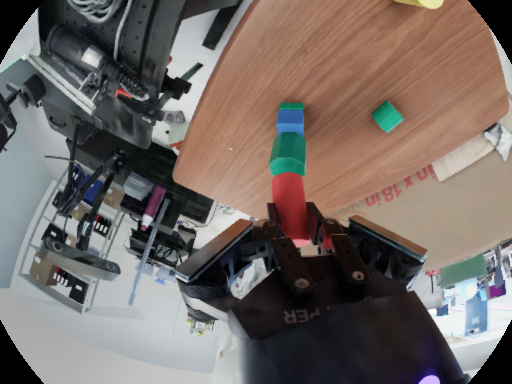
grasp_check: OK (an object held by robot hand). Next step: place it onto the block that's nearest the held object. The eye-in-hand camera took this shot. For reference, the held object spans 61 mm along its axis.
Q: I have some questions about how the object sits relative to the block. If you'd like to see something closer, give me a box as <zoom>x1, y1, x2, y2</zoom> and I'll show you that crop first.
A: <zoom>240, 100, 390, 250</zoom>
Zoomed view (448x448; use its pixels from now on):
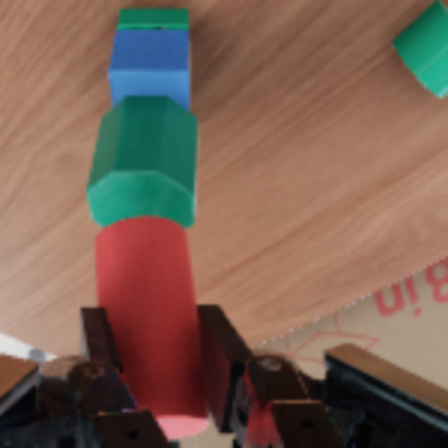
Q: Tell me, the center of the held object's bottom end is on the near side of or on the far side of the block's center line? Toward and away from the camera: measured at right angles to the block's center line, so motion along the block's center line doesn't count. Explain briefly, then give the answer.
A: Leading end at (141, 241), block at (140, 209)
Gap along the axis ≈ 19.9 mm
Pushed straight on, it lands at (146, 194)
Its miss has a component of 15.0 px to the near side
Scale that way ≈ 1.91 px/mm
Offset = 15.0 / 1.91 = 7.9 mm
=> Near side
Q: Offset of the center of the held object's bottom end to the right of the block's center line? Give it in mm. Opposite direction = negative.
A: 1.2
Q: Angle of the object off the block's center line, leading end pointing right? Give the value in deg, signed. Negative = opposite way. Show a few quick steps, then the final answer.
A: Leading end at (141, 241)
50 mm back along its center line: (153, 393)
If it were straight, that would be at (122, 386)
The difference has a component of 32.3 px right
At about 3.59 px/mm, that's 32.3 / 3.59 = 9.0 mm
Its back end leans asin(9.0 / 50) = 10° that way, so its leading end points left
=> -10
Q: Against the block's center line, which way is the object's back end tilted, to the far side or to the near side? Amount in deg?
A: Far side, 6°
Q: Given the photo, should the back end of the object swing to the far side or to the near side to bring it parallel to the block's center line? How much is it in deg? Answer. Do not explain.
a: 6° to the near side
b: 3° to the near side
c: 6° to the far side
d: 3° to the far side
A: a
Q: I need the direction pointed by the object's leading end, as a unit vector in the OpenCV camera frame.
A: [0.00, -0.88, 0.47]
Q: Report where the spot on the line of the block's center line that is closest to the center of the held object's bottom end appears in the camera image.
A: (135, 255)
